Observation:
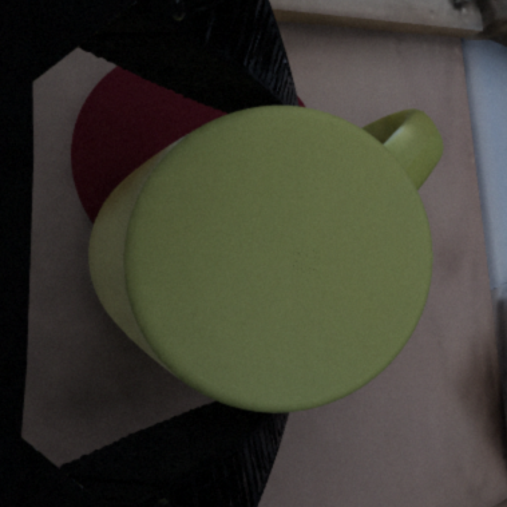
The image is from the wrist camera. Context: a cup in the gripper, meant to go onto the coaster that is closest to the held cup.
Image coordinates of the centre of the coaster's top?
(216, 167)

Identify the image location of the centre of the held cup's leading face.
(213, 255)

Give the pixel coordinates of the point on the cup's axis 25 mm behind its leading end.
(231, 256)

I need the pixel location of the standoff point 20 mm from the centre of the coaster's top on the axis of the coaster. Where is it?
(234, 162)

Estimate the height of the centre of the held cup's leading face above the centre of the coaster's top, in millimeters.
3.6

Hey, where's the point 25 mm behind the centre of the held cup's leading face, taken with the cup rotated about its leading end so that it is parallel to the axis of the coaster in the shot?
(235, 256)

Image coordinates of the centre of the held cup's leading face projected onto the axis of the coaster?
(219, 166)

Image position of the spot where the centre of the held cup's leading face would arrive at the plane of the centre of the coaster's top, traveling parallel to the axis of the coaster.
(210, 254)

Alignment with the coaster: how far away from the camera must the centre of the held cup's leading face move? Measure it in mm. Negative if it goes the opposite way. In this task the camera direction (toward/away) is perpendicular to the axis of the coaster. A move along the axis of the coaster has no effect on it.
+7.1

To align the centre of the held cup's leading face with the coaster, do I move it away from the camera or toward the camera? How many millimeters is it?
7.1 mm away

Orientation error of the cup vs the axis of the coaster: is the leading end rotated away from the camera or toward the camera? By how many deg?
3° away
